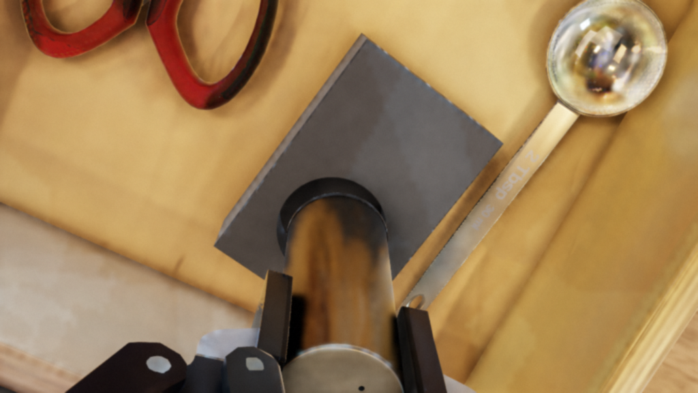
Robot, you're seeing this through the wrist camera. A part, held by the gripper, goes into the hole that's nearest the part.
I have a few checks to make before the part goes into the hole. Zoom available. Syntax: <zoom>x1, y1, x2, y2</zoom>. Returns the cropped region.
<zoom>170, 33, 530, 393</zoom>
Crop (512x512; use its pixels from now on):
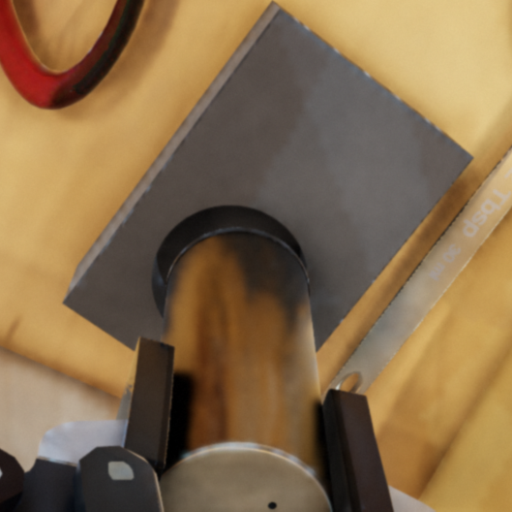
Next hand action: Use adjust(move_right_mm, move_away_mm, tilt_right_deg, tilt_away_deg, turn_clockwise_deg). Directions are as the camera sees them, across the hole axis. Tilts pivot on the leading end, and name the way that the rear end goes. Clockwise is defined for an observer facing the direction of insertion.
adjust(-1.7, 3.0, 1, -10, 0)
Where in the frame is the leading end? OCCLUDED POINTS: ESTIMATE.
(237, 291)
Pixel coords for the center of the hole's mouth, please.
(229, 281)
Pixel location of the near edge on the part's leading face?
(233, 226)
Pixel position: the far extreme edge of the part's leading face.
(241, 352)
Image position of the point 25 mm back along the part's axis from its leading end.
(238, 349)
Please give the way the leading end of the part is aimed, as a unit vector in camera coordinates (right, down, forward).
[-0.02, -0.43, 0.90]
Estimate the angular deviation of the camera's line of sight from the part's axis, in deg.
28.9°
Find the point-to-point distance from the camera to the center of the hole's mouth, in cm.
26.6 cm
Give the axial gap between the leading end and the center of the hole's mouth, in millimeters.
17.1 mm
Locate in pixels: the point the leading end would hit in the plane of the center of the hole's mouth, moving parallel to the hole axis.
(236, 269)
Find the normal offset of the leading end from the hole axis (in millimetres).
3.4 mm
